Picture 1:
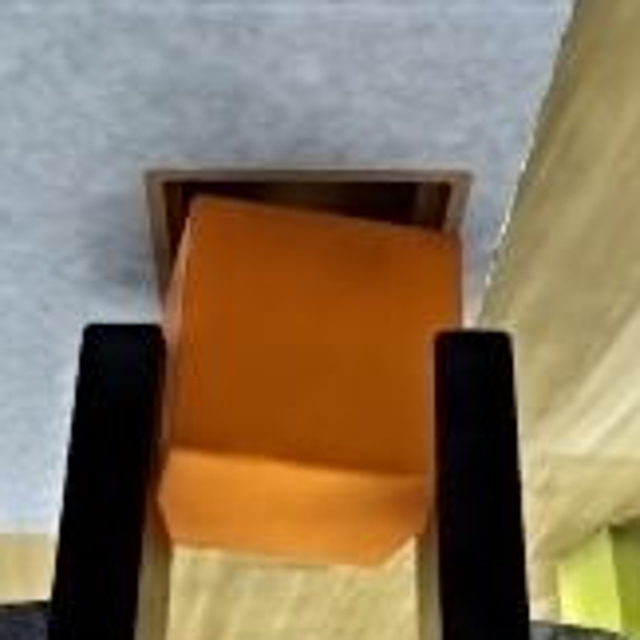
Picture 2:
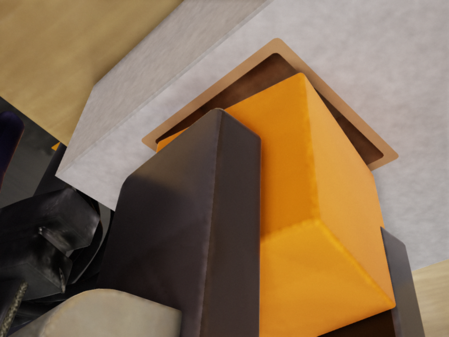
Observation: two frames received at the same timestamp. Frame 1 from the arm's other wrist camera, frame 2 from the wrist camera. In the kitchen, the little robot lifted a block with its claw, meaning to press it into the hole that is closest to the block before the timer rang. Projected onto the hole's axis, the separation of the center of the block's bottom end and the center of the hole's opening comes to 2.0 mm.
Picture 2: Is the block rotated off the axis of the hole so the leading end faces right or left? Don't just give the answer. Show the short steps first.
Leading end at [267, 158]
20 mm back along its center line: [270, 263]
If it were straight, that would be at [261, 263]
The difference has a component of 9.2 px right
At about 7.27 px/mm, that's 9.2 / 7.27 = 1.3 mm
Its tail end leans asin(1.3 / 20) = 4° that way, so its leading end points left
Answer: left
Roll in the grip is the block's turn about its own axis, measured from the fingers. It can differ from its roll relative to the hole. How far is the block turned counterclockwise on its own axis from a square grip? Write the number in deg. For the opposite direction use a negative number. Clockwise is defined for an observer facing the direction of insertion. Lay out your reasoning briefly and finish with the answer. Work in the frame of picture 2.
Across its leading end, its midline runs from [203, 185] to [341, 127]
Square in the fingers, that would run from [214, 194] to [331, 115]
So it's rolled about 13° clockwise
Answer: -13
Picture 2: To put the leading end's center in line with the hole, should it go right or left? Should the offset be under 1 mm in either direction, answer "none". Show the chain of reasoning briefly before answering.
Leading end at [267, 158], hole at [267, 148]
Gap along the axis ≈ 2.0 mm
Pushed straight in, it lands at [268, 149]
Its miss has a component of 1.1 px right
Scale that way ≈ 6.0 px/mm
Offset = 1.1 / 6.0 = 0.2 mm
Answer: none
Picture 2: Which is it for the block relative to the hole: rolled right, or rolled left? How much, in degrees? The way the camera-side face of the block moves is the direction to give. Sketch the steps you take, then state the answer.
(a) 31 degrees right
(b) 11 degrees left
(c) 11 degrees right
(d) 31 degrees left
Across its leading end, its midline runs from [203, 185] to [341, 127]
Matched to the hole, that would run from [213, 192] to [333, 117]
So it's rolled about 11° right
Answer: c
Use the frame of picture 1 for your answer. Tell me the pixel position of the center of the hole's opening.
[302, 263]
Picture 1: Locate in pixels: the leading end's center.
[299, 279]
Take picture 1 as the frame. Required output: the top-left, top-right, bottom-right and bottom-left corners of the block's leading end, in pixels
[193, 189], [464, 231], [384, 351], [159, 319]
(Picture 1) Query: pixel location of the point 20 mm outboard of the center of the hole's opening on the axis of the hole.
[303, 437]
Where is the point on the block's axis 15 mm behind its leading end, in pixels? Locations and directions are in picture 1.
[293, 412]
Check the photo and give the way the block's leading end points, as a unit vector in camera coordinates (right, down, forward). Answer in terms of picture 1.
[0.06, -0.90, 0.43]
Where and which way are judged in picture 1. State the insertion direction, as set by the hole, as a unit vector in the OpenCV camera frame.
[0.02, -0.88, 0.47]
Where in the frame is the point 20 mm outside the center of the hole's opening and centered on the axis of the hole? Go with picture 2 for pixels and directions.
[261, 250]
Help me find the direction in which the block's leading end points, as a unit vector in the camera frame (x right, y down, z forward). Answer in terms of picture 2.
[0.04, -0.74, 0.67]
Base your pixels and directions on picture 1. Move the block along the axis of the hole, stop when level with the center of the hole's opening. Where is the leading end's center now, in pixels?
[299, 262]
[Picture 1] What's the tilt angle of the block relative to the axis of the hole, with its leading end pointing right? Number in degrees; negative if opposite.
2
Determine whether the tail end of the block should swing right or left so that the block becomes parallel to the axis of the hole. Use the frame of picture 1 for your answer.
right
